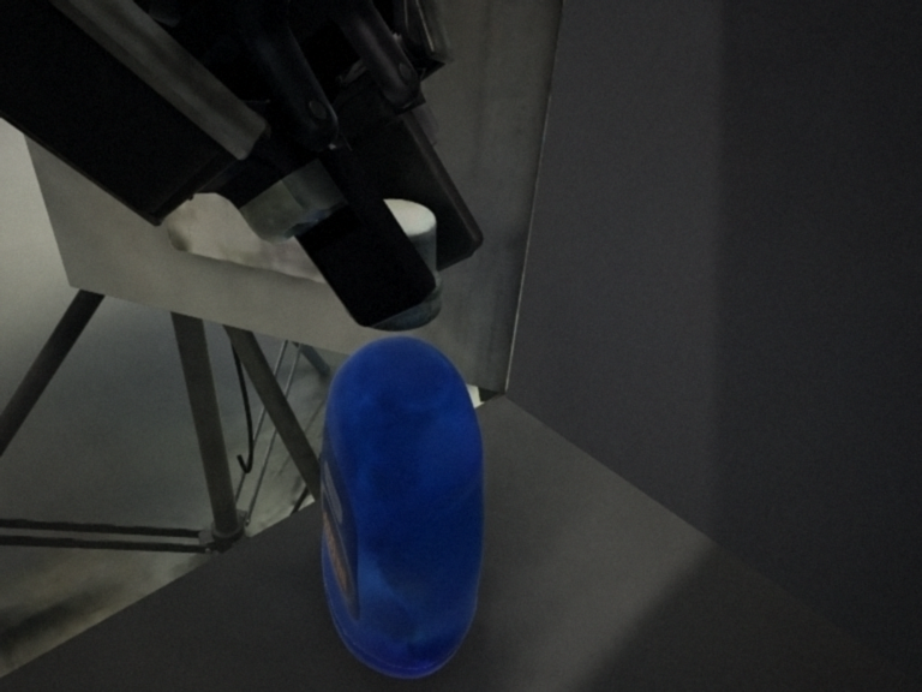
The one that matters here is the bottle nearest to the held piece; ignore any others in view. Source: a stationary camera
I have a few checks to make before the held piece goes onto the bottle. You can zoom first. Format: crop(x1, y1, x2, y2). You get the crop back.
crop(220, 110, 490, 380)
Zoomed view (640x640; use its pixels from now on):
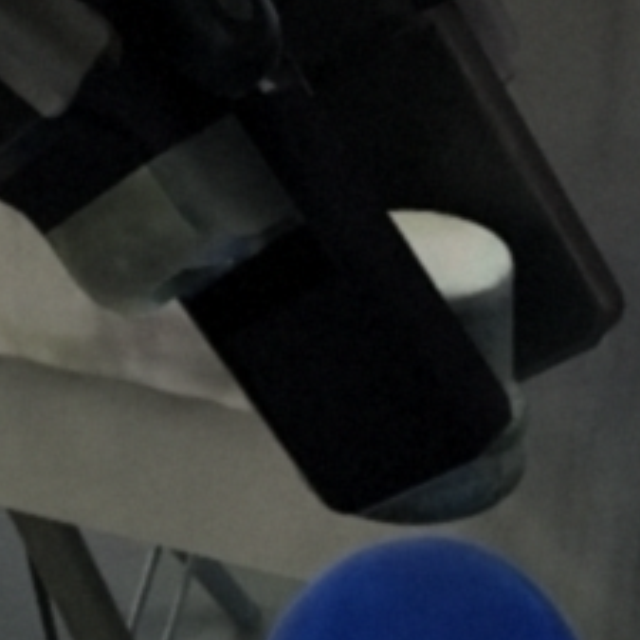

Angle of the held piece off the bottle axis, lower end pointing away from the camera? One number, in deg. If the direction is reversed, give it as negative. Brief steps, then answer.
Lower end at [409, 458]
20 mm back along its center line: [415, 294]
If it were straight, that would be at [413, 292]
The difference has a component of 1.8 px towards the camera
At about 4.55 px/mm, that's 1.8 / 4.55 = 0.4 mm
Its rear end leans asin(0.4 / 20) = 1° that way, so its lower end points away from the camera
Answer: 1

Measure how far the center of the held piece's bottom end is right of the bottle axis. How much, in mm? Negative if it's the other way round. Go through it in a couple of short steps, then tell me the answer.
Lower end at [409, 458], bottle at [435, 581]
Gap along the axis ≈ 14.8 mm
Pushed straight on, it lands at [407, 567]
Its miss has a component of 28.9 px left
Scale that way ≈ 8.79 px/mm
Offset = 28.9 / 8.79 = 3.3 mm
Answer: -3.3

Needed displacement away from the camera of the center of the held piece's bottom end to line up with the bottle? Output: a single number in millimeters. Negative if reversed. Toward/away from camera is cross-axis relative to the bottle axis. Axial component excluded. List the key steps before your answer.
Lower end at [409, 458], bottle at [435, 581]
Gap along the axis ≈ 14.8 mm
Pushed straight on, it lands at [407, 567]
Its miss has a component of 13.5 px away from the camera
Scale that way ≈ 5.29 px/mm
Offset = 13.5 / 5.29 = 2.6 mm
Answer: -2.6

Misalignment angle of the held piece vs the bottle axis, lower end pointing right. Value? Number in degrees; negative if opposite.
0

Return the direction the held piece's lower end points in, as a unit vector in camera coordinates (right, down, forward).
[-0.09, 0.79, 0.60]

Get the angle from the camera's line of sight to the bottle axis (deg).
53

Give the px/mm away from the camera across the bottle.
5.3

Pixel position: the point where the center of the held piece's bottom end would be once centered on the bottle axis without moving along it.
[439, 472]
